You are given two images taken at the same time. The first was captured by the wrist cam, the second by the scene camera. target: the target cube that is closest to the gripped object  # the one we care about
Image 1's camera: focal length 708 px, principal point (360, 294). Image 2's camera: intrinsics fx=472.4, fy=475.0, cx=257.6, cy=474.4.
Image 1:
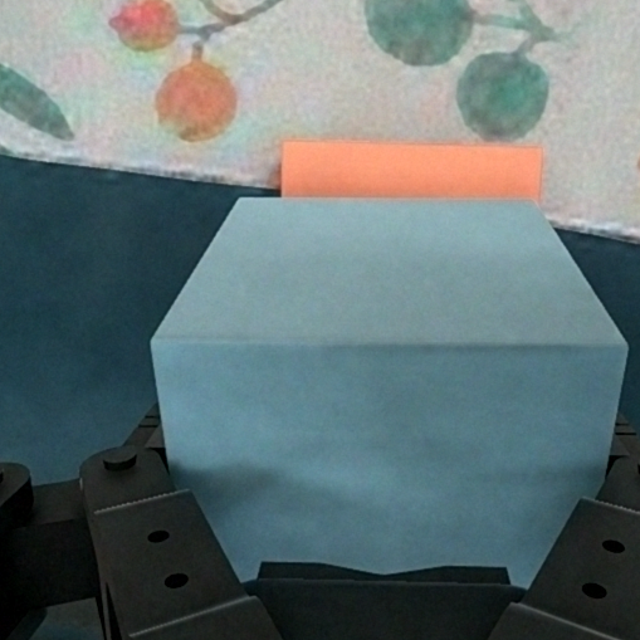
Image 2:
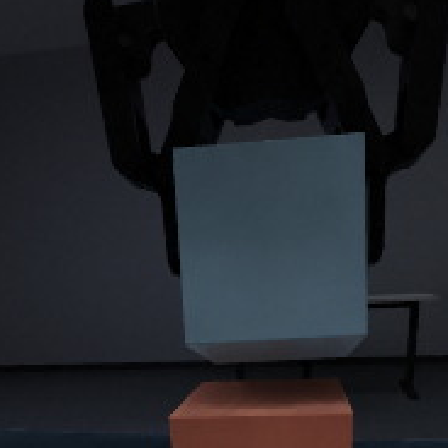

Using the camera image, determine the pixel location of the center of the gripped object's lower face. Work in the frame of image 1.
(384, 329)
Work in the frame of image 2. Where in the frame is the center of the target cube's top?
(264, 394)
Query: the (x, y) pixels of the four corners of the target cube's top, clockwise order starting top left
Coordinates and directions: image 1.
(279, 137), (547, 145), (527, 399), (278, 388)
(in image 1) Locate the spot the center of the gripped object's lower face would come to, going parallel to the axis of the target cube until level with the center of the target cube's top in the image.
(385, 314)
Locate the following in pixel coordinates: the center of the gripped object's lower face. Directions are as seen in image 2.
(277, 352)
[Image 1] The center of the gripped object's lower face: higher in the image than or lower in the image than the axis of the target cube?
lower
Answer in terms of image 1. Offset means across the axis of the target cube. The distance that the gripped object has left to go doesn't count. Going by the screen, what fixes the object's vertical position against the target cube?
Bring it higher
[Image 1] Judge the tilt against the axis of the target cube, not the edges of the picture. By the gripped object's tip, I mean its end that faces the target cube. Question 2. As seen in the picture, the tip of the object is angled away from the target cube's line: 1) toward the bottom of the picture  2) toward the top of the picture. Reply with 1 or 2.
2
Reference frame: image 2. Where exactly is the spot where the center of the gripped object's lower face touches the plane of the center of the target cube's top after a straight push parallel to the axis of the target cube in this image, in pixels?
(278, 388)
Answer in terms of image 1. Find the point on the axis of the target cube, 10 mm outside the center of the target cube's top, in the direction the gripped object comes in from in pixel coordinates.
(407, 278)
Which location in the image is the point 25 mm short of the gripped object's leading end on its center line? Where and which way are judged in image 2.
(275, 294)
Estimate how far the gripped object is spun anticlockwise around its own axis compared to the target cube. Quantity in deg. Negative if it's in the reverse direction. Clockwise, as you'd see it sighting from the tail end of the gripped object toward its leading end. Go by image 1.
1
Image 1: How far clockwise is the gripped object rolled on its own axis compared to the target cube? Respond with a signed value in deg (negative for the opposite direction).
-1
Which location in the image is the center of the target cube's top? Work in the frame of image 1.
(407, 272)
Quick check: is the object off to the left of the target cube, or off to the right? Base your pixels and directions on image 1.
It's off to the left.
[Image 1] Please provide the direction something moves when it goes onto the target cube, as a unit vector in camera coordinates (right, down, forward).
[0.05, -0.19, 0.98]
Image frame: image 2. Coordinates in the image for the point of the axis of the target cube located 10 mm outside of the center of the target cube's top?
(264, 371)
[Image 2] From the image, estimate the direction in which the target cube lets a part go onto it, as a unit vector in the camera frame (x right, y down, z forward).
[0.04, 0.93, 0.37]
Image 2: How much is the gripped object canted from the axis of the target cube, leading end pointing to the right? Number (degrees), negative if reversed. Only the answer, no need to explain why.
0
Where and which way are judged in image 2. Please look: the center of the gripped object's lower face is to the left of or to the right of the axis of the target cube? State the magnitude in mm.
6.3 mm right
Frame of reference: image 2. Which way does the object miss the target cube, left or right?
right
